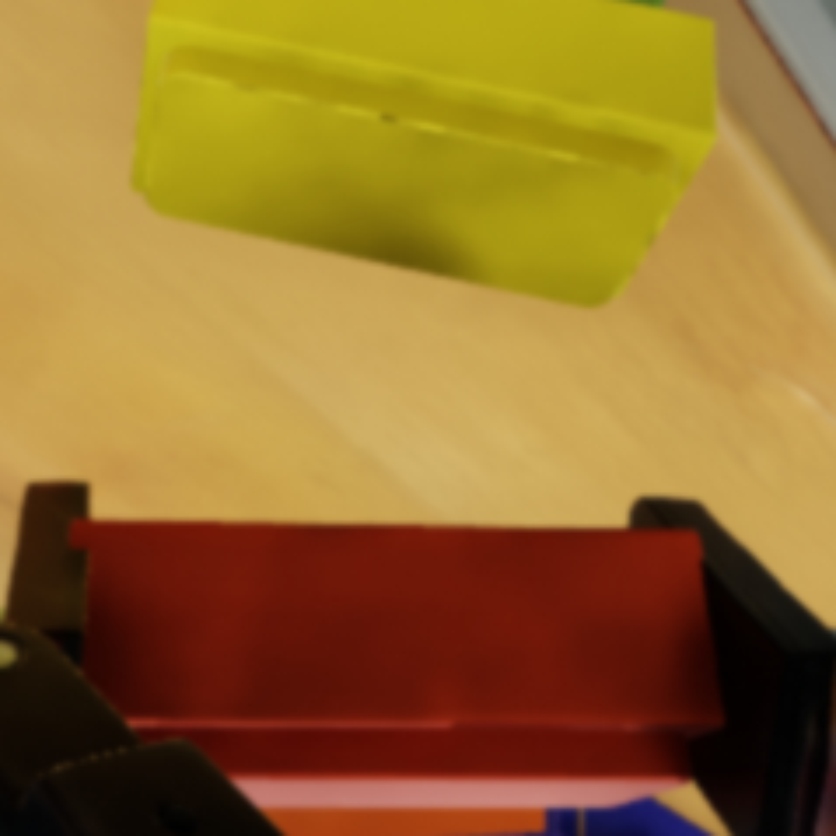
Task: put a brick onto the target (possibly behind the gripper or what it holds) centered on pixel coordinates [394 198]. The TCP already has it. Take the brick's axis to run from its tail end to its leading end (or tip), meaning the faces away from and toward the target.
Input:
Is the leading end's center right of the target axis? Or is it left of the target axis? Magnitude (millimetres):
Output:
1.8 mm right
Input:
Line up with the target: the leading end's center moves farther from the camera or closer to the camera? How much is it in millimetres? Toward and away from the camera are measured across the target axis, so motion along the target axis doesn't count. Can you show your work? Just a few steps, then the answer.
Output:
Leading end at (359, 563), target at (394, 198)
Gap along the axis ≈ 38.9 mm
Pushed straight on, it lands at (398, 279)
Its miss has a component of 78.9 px farther from the camera
Scale that way ≈ 5.05 px/mm
Offset = 78.9 / 5.05 = 15.6 mm
Final answer: 15.6 mm closer
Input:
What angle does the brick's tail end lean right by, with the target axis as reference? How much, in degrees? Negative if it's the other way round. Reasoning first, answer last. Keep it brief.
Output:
Leading end at (359, 563)
20 mm back along its center line: (371, 755)
If it were straight, that would be at (334, 743)
The difference has a component of 38.9 px right
At about 9.92 px/mm, that's 38.9 / 9.92 = 3.9 mm
Its tail end leans asin(3.9 / 20) = 11° that way, so its leading end points left
Final answer: 11
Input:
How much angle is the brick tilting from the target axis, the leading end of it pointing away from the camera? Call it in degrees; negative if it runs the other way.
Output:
-11
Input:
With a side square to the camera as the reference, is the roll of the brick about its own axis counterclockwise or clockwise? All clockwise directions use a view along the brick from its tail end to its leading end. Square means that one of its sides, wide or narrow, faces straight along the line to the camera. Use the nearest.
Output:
clockwise
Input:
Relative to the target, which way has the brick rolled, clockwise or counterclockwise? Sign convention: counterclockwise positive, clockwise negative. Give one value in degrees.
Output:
0
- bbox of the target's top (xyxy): [140, 68, 688, 315]
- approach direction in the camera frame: [0.20, -0.79, 0.58]
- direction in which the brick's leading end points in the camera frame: [0.00, -0.89, 0.45]
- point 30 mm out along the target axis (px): (362, 418)
